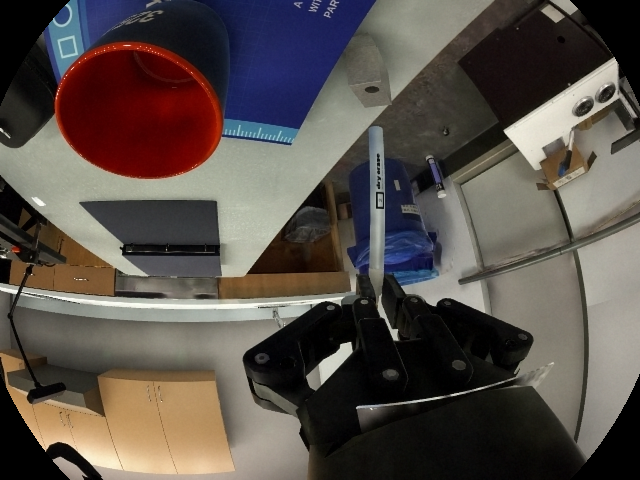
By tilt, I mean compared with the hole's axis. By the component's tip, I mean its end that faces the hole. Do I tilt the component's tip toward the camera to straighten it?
Yes.

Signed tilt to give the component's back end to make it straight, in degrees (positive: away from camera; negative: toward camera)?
+5°
